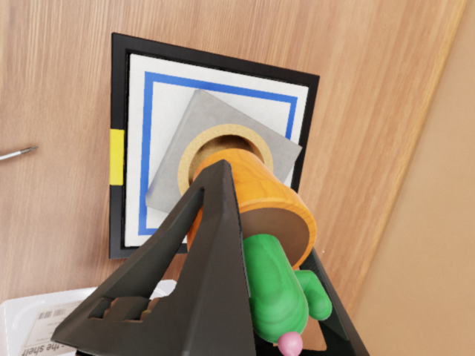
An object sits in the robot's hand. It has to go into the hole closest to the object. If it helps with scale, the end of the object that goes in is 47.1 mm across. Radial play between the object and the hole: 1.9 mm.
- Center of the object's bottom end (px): [229, 180]
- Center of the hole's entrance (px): [228, 174]
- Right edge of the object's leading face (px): [264, 178]
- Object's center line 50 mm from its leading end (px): [252, 241]
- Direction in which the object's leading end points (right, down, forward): [-0.23, -0.55, 0.80]
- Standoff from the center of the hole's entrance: 8 mm
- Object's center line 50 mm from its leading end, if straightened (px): [266, 212]
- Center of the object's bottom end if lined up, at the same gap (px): [232, 178]
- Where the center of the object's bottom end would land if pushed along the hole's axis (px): [225, 177]
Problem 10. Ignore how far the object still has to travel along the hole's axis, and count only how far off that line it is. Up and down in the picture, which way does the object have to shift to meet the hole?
Up
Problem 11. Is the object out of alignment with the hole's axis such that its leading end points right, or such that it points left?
Right
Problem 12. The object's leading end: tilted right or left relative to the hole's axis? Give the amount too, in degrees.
Right, 6°
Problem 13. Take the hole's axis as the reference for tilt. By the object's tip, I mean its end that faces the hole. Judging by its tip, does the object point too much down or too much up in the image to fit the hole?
up
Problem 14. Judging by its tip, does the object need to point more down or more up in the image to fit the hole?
down
